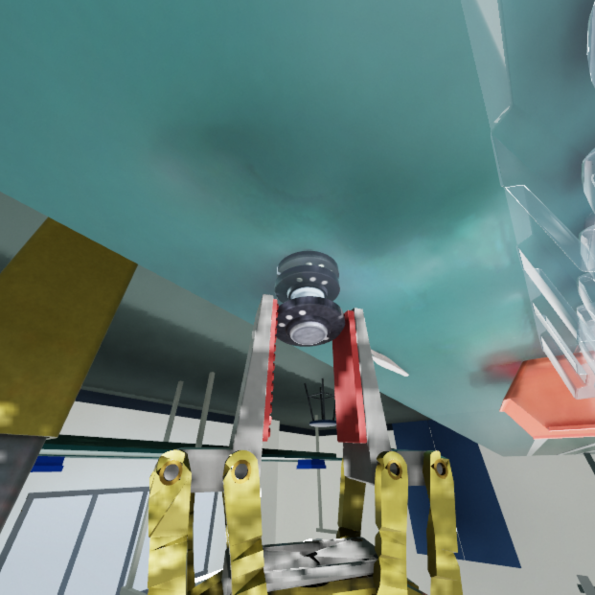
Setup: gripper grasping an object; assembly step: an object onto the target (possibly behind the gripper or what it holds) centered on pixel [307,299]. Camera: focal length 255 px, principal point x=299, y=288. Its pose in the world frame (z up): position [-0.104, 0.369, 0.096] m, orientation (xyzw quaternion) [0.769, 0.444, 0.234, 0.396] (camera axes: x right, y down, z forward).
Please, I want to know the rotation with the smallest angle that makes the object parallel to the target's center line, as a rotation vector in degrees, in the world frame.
[5, 6, 0]
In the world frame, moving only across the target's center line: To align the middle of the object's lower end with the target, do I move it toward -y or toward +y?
-y
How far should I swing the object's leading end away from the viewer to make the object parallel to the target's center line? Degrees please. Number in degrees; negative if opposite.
-7.8
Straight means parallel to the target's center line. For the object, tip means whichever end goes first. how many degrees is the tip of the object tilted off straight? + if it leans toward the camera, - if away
-7.8°
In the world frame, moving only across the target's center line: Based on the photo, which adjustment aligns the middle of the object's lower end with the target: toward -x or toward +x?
+x
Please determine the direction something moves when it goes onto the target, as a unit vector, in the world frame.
[0.00, 0.00, -1.00]
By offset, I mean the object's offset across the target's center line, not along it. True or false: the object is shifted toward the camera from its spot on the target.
True
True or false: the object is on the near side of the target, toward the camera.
True
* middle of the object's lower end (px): x=307, y=319
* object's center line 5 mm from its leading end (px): x=308, y=327
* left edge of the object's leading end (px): x=271, y=321
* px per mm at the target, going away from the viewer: 1.0
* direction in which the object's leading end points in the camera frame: [-0.03, -0.73, 0.68]
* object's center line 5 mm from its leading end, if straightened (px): x=307, y=328
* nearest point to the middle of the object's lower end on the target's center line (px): x=308, y=322
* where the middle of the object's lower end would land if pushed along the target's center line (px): x=307, y=296
